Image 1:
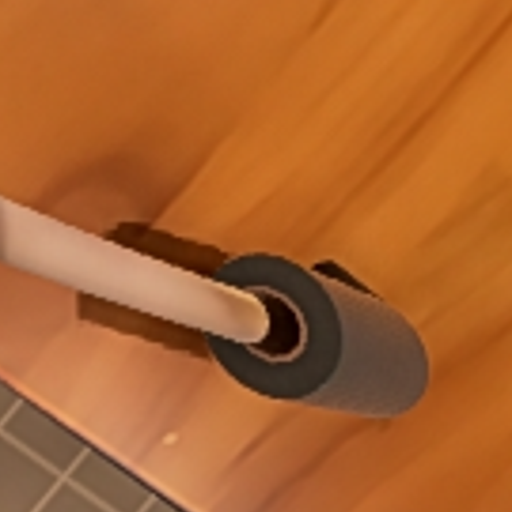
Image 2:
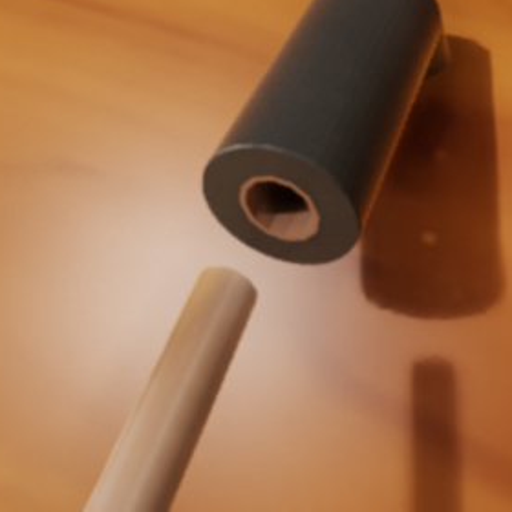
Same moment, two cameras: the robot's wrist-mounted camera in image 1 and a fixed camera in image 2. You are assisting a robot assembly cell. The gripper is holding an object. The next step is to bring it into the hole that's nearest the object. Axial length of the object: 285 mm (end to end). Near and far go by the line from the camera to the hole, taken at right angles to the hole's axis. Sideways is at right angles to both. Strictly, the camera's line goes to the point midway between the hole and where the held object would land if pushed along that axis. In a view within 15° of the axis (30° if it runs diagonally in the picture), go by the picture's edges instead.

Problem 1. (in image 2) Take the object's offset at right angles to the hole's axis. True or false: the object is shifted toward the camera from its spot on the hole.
True

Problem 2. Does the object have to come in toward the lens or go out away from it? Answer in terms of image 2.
out

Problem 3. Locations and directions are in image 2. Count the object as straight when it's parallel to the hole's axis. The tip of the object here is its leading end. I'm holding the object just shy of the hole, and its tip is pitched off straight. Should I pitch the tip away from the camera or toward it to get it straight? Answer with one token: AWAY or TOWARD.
AWAY

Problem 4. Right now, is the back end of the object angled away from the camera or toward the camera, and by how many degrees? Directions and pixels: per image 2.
Away from the camera, 3 degrees

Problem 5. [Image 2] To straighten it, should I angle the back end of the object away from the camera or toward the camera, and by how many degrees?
Toward the camera, 3 degrees

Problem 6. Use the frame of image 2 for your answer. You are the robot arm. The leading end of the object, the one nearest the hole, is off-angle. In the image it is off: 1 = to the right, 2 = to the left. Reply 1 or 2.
2

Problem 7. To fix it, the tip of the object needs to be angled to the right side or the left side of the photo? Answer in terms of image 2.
It needs to be angled to the right side.

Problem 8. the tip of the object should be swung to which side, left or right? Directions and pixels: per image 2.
right

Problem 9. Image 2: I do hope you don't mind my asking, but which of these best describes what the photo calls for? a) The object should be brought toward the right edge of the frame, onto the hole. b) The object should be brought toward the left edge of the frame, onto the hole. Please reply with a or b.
a
